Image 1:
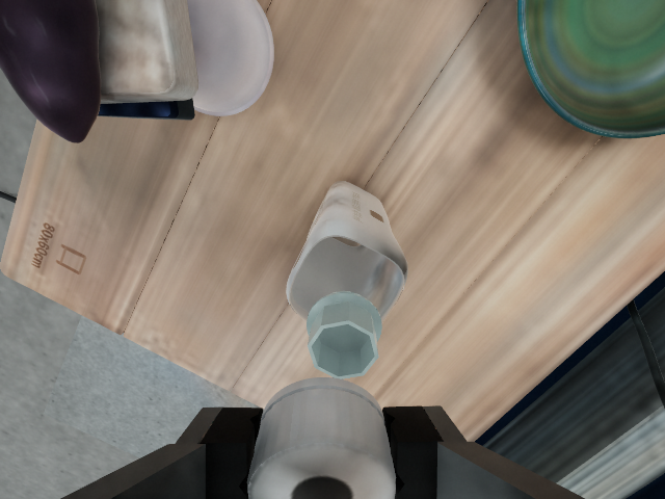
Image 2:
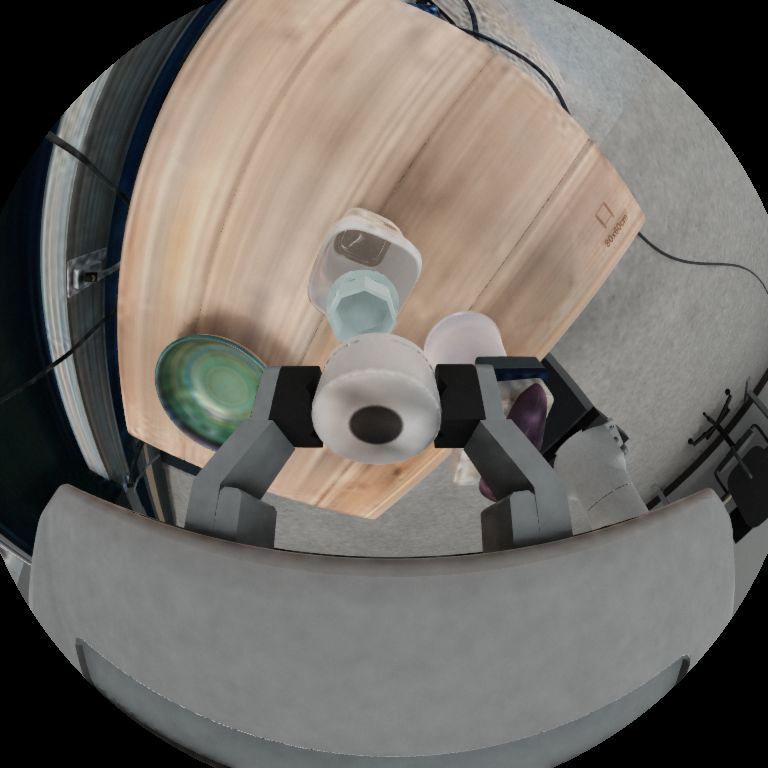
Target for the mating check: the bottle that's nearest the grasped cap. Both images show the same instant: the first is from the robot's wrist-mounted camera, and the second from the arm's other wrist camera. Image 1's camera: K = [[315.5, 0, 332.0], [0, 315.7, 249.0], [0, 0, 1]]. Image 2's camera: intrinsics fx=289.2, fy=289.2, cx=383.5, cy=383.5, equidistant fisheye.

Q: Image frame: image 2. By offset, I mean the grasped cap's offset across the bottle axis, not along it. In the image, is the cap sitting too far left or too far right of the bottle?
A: Right
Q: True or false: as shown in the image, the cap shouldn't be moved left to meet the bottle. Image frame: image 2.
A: False
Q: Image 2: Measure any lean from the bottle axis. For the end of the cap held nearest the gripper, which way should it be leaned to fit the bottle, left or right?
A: right
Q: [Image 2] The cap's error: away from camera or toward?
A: Away from the camera.
